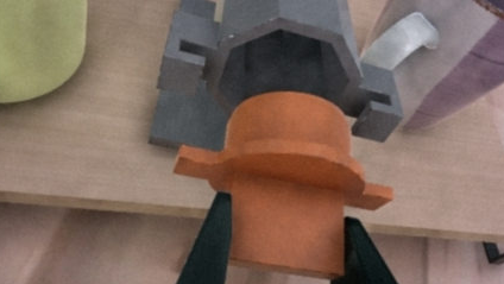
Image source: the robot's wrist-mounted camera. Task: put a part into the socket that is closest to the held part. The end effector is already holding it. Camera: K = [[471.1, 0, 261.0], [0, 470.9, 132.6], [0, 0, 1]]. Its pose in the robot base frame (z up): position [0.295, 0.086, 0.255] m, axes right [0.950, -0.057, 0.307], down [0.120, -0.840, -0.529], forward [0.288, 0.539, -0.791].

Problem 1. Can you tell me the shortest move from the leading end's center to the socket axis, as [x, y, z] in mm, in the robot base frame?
[-3.1, 0.9, 3.9]
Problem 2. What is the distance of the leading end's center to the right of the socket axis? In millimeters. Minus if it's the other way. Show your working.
Leading end at [288, 122], socket at [283, 84]
Gap along the axis ≈ 12.6 mm
Pushed straight in, it lands at [287, 95]
Its miss has a component of 4.6 px right
Scale that way ≈ 3.03 px/mm
Offset = 4.6 / 3.03 = 1.5 mm
Answer: +1.5
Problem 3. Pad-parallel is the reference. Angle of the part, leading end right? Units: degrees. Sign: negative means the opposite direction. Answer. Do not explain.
0
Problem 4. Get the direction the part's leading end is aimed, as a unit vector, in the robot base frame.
[0.10, 0.99, 0.11]
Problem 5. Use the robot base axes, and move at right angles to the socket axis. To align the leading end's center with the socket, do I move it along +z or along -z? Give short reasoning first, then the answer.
Move right ≈ -1.5 mm, along [0.93, -0.06, 0.37]
Move to the far side ≈ -4.9 mm, along [0.35, -0.17, -0.92]
z: -1.5 × 0.37 + -4.9 × -0.92 = 4.0 mm
Answer: +z
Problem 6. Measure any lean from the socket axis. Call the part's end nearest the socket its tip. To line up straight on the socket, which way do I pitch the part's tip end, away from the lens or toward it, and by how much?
Away from the lens, 14°
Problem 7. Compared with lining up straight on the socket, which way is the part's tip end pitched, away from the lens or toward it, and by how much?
Toward the lens, 14°
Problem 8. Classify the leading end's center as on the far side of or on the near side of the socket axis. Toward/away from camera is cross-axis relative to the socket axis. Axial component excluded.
far side
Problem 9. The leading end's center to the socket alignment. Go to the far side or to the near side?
near side
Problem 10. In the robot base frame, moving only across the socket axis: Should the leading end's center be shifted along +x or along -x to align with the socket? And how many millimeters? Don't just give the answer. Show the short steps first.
Move right ≈ -1.5 mm, along [0.93, -0.06, 0.37]
Move to the far side ≈ -4.9 mm, along [0.35, -0.17, -0.92]
x: -1.5 × 0.93 + -4.9 × 0.35 = -3.1 mm
Answer: 3.1 mm -x
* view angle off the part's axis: 60 degrees
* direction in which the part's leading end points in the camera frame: [0.08, -0.88, 0.47]
